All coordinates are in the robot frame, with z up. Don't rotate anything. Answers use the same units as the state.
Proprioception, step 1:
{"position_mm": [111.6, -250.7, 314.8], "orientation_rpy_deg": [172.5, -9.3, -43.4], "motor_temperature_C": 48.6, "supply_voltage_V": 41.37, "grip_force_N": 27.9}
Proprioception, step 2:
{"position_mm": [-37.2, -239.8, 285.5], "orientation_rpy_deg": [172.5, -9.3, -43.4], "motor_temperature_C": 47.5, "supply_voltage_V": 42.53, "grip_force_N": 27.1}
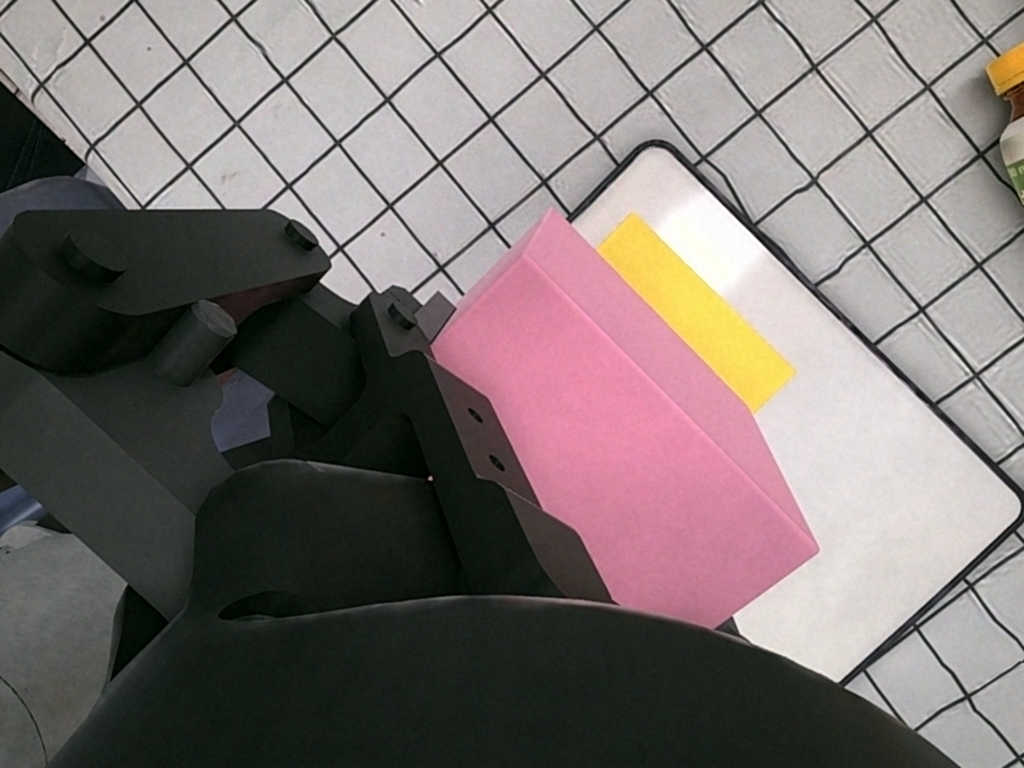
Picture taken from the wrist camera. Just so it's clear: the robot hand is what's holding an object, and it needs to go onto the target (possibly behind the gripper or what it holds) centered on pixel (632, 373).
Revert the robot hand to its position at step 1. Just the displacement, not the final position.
[148.8, -10.9, 29.3]
